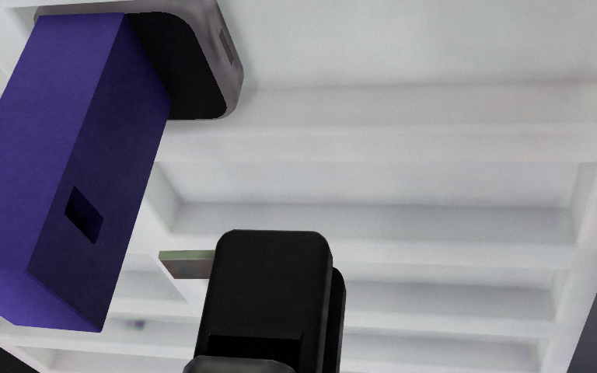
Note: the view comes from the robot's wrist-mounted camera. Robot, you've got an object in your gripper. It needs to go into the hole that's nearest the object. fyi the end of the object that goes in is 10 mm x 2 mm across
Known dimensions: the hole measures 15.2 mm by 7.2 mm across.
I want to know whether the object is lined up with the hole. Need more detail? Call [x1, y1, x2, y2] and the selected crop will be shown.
[0, 73, 300, 373]
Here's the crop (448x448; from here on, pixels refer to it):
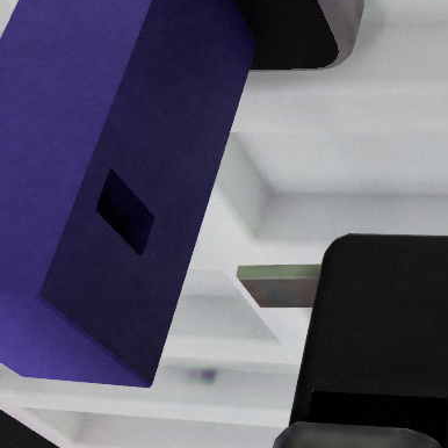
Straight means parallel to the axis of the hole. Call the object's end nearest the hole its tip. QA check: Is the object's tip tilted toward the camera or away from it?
The tip is tilted 4° toward the camera.
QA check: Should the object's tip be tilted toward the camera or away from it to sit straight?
The tip should be tilted 4° away from the camera.
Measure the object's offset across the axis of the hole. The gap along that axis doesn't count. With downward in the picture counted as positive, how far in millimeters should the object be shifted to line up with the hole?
-9.7 mm
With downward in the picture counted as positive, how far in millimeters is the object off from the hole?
+9.7 mm
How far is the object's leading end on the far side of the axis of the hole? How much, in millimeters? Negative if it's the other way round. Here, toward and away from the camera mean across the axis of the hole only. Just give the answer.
-6.7
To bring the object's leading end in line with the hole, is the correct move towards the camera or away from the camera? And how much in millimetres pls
away, 6.7 mm
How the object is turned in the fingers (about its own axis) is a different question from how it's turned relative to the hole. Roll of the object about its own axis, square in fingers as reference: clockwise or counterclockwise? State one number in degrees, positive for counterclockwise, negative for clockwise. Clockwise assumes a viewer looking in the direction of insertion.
1
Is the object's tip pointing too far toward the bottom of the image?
Yes
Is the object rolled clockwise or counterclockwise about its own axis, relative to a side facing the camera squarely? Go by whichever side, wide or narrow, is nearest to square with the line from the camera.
clockwise
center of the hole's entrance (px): [126, 213]
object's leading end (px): [248, 287]
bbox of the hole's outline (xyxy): [94, 167, 155, 257]
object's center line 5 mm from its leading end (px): [283, 287]
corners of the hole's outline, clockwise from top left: [110, 167], [155, 217], [141, 257], [94, 209]
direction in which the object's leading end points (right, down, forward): [-0.99, 0.03, 0.16]
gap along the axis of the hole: 23.9 mm
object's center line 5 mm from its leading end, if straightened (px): [282, 289]
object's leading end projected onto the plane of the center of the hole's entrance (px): [96, 278]
